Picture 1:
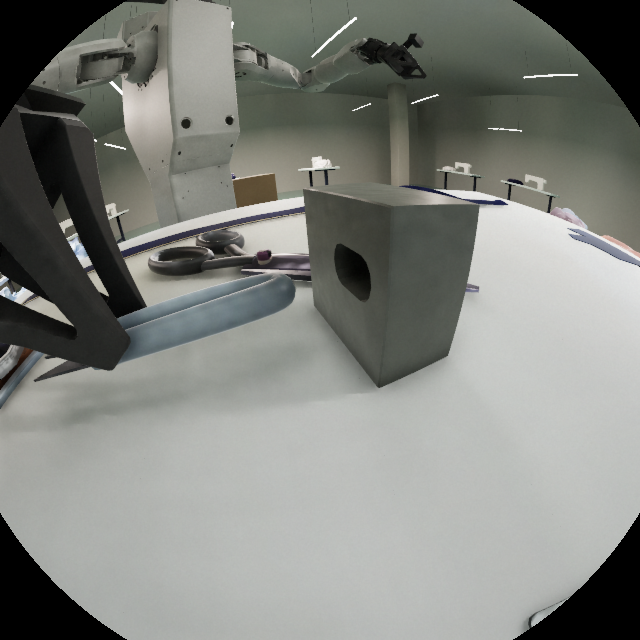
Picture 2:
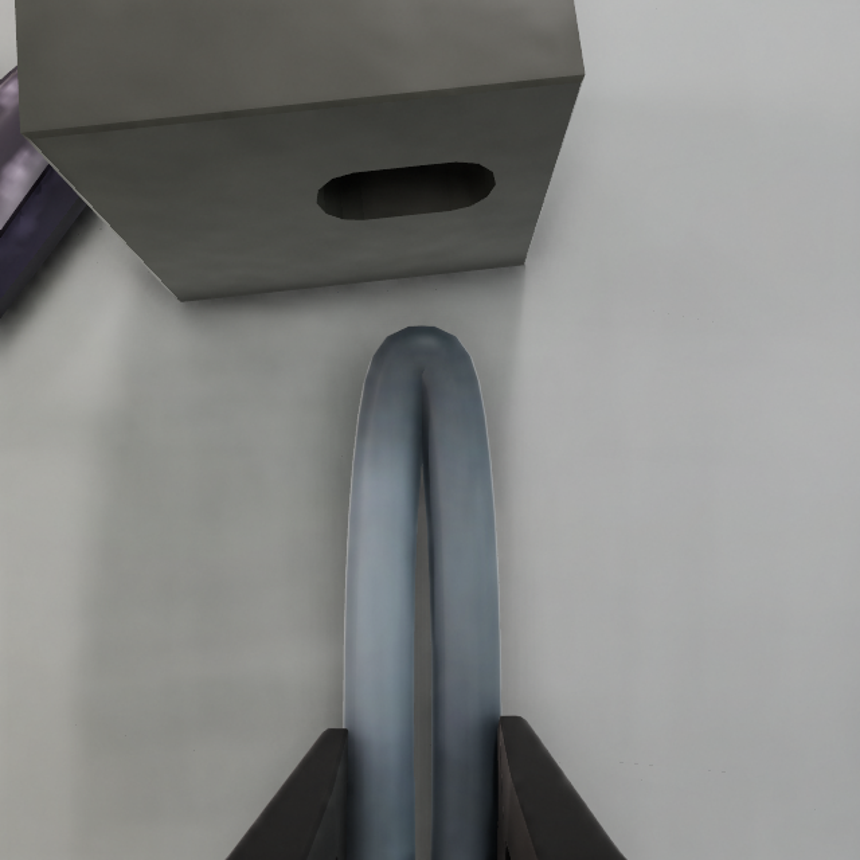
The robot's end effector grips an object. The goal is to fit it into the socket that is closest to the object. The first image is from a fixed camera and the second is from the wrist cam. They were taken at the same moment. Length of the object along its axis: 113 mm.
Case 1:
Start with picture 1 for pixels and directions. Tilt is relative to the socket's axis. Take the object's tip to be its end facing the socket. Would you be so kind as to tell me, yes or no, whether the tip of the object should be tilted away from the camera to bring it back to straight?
Yes
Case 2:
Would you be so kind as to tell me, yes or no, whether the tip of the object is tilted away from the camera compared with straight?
No
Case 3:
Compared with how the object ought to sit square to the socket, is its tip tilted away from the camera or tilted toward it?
Toward it
